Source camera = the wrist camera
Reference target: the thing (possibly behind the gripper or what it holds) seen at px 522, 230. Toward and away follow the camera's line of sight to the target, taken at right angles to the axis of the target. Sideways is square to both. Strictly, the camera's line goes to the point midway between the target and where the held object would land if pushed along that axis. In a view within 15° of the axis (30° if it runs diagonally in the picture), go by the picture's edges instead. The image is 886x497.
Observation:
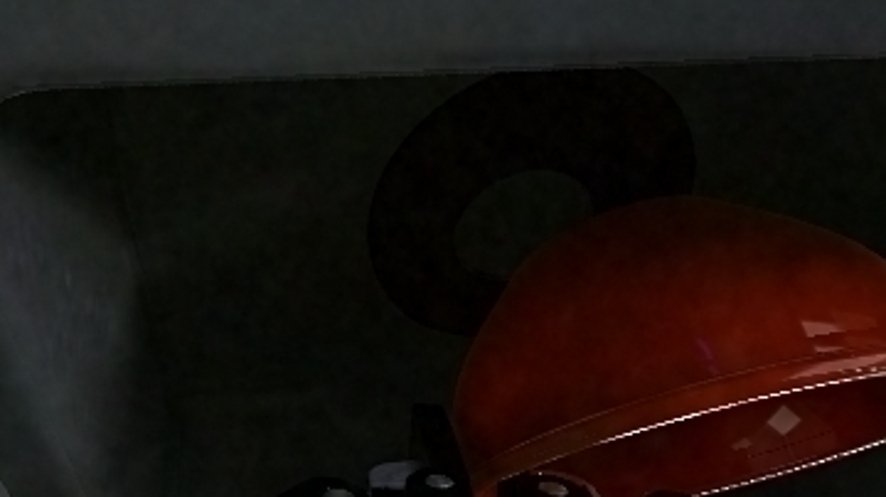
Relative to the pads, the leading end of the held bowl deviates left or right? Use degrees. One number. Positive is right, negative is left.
-12
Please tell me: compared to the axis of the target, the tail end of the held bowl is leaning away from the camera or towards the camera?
Away
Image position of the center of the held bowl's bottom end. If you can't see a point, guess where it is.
(614, 258)
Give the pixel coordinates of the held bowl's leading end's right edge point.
(732, 214)
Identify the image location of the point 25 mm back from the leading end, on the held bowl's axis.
(649, 350)
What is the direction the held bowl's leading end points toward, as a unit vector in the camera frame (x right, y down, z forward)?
[-0.16, -0.91, 0.38]
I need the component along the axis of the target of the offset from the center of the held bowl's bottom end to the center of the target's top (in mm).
20.2
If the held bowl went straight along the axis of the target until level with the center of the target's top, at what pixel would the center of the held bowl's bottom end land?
(587, 208)
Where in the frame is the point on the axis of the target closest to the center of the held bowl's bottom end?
(544, 280)
